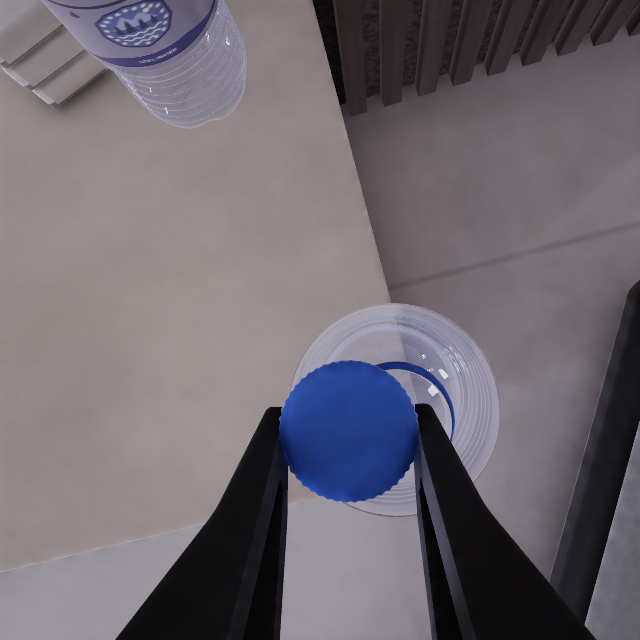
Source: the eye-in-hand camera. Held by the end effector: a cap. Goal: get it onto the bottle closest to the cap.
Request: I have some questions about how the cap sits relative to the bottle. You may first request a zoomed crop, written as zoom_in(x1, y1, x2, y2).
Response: zoom_in(180, 290, 520, 630)
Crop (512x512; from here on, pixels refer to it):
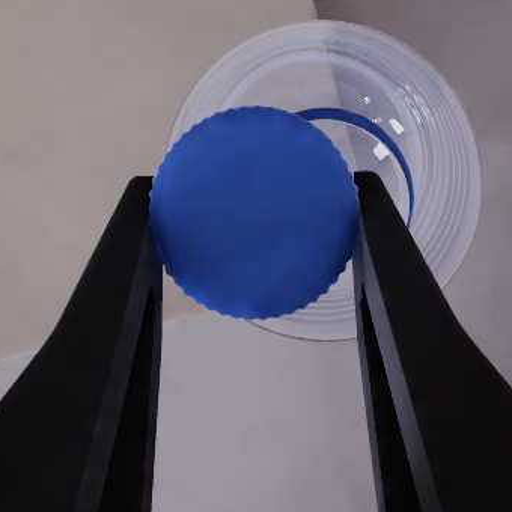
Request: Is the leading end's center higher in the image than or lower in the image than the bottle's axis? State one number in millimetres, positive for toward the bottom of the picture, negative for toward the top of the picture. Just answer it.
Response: -0.2
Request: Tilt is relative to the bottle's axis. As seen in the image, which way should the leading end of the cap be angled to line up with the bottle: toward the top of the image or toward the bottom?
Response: top
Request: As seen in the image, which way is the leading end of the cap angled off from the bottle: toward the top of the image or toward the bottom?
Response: bottom
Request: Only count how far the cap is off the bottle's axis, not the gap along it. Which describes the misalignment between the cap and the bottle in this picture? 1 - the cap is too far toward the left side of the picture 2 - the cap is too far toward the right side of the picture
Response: 1
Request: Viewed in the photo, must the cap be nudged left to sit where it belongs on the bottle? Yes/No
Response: No
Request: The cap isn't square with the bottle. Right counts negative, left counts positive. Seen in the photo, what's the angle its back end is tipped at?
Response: -1.7°
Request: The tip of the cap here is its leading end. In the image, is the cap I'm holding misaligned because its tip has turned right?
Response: No
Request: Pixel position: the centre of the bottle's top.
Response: (327, 201)
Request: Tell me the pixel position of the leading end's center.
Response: (254, 207)
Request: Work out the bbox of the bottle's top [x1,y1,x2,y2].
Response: [247, 121, 408, 283]
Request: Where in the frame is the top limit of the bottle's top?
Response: (326, 119)
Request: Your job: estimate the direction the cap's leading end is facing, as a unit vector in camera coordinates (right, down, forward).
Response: [0.06, 0.12, 0.99]
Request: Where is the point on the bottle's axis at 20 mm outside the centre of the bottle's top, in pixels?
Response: (331, 215)
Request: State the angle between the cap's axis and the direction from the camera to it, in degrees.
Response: 2.9°
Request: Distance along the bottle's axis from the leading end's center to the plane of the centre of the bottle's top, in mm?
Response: Hard to tell when looking along the axis: about 8 to 24 mm. A side view would help.
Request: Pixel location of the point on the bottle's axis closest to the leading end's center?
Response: (329, 209)
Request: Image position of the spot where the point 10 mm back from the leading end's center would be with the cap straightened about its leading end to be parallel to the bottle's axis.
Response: (251, 215)
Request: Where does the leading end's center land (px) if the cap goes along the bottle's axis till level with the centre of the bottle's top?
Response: (258, 200)
